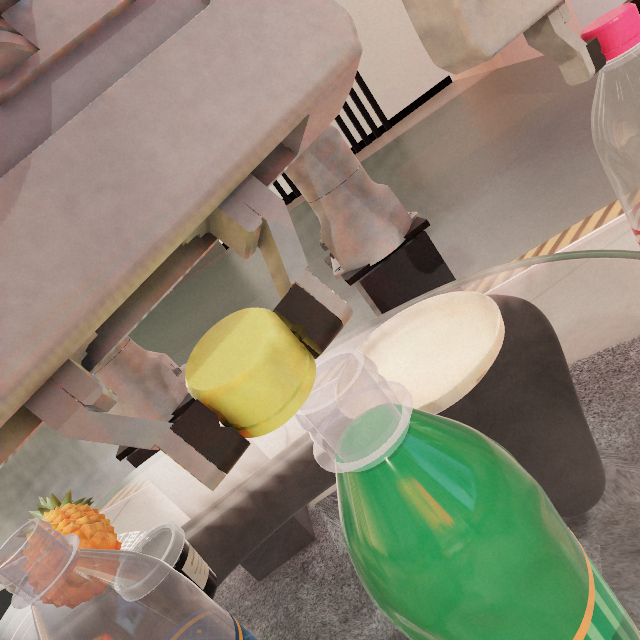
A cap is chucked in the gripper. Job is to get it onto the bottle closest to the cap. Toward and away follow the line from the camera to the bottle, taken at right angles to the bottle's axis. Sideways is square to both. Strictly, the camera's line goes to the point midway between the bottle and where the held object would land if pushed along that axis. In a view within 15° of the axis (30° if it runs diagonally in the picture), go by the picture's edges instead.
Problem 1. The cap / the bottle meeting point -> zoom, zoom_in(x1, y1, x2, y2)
zoom_in(160, 280, 450, 570)
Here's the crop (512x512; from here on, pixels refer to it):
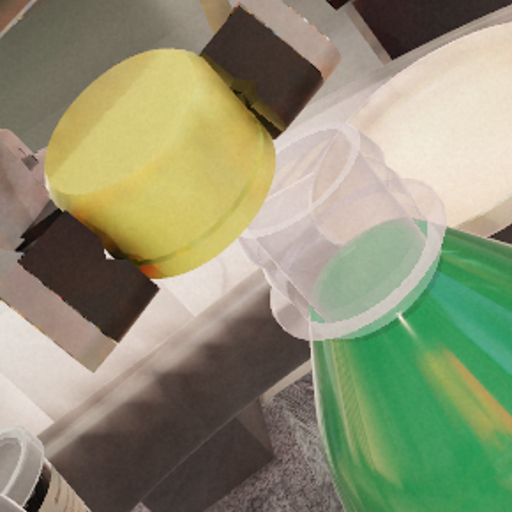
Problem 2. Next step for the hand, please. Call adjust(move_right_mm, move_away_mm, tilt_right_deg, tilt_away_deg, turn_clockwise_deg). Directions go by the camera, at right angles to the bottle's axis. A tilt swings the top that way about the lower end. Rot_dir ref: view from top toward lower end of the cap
adjust(13.6, -7.1, 2, 15, 0)
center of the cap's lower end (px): [191, 192]
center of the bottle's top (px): [293, 177]
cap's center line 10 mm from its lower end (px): [155, 155]
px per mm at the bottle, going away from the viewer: 2.8
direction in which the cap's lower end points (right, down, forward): [0.50, 0.65, 0.58]
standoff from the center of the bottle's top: 6.2 mm
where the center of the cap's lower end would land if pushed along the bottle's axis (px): [215, 219]
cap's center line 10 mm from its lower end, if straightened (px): [152, 147]
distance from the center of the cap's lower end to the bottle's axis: 15.4 mm
